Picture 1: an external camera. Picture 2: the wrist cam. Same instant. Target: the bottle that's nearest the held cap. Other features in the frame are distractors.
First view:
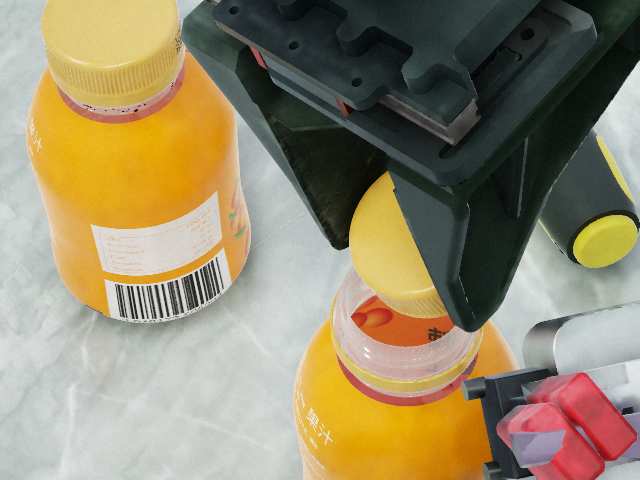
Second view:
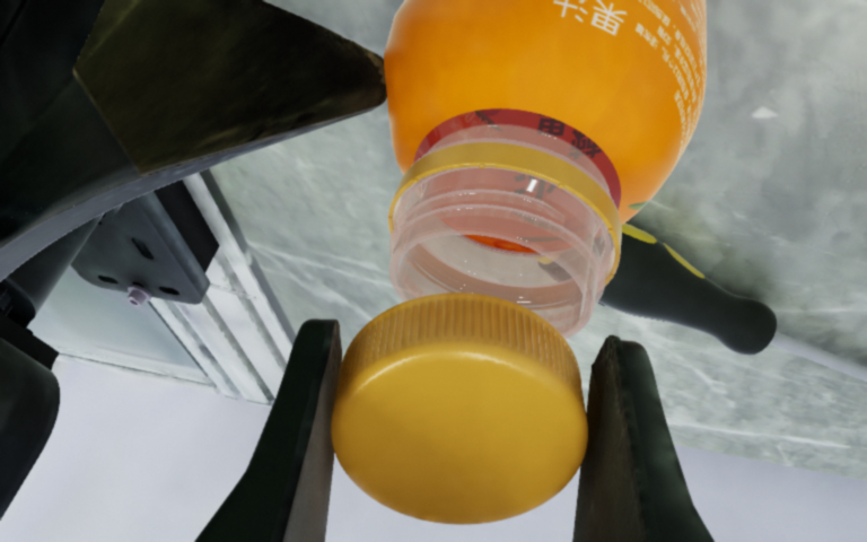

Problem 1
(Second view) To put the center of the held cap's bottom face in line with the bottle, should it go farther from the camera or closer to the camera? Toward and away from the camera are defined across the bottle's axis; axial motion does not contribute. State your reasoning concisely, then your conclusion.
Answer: The second view: leading end at x=459, y=389, bottle at x=487, y=295
The first view: leading end at x=438, y=244, bottle at x=406, y=295
Let g be the gap along the axis, d the offset away from the second view's camera, and s the offset to the right in the second view
s ≈ -0.8 mm
In the second view it looks 16.6 mm out along the axis: 0.85 g + 0.53 d = 16.6
In the first view it looks 8.5 mm across the axis (right is positive): 0.73 d - 0.68 s = 8.5
Solving: g = 12.7 mm, d = 10.9 mm
Final answer: Closer
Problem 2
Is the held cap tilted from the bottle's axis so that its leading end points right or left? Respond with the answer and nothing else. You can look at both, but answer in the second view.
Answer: Left
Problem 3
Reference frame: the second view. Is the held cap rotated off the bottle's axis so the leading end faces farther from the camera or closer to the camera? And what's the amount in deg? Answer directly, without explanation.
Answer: Farther, 23°
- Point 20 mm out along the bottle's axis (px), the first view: x=405, y=250
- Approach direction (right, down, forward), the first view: [0.05, 0.58, 0.81]
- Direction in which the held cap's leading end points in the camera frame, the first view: [0.43, 0.40, 0.81]
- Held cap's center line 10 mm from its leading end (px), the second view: x=458, y=433
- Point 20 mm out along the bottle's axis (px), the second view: x=461, y=405
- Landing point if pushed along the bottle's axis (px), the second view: x=475, y=325
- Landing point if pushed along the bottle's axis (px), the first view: x=438, y=273
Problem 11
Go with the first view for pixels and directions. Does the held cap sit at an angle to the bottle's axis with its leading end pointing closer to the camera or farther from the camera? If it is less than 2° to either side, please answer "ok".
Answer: Farther
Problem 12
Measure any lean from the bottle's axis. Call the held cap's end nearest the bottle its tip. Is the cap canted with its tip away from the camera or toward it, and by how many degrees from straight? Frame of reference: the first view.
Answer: Tip away from the camera, 10°
